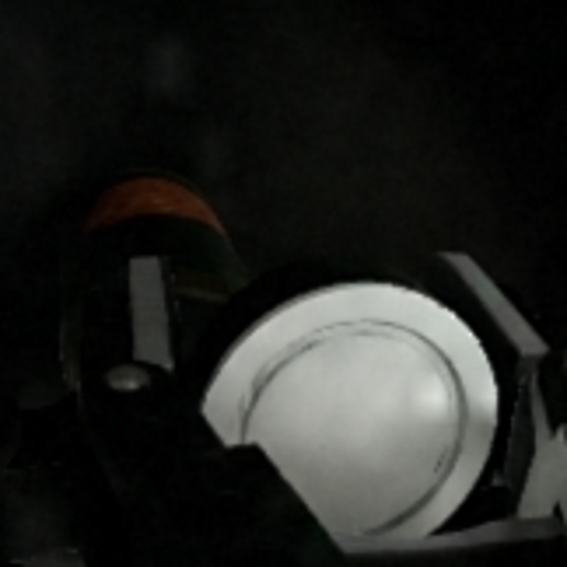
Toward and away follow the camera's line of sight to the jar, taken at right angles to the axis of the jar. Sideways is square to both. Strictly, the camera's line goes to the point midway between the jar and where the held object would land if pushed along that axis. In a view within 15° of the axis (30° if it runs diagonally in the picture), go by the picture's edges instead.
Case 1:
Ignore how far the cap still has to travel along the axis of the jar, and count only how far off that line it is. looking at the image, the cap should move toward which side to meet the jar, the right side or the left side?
the left side

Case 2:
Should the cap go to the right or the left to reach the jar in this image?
The left

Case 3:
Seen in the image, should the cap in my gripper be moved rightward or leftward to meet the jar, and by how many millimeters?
Leftward, 20.5 mm

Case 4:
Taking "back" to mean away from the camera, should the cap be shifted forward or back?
back

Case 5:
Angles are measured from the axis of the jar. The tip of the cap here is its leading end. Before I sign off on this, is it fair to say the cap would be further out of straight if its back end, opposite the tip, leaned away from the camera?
No

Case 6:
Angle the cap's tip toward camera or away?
toward

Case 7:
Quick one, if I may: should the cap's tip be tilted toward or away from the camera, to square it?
Toward
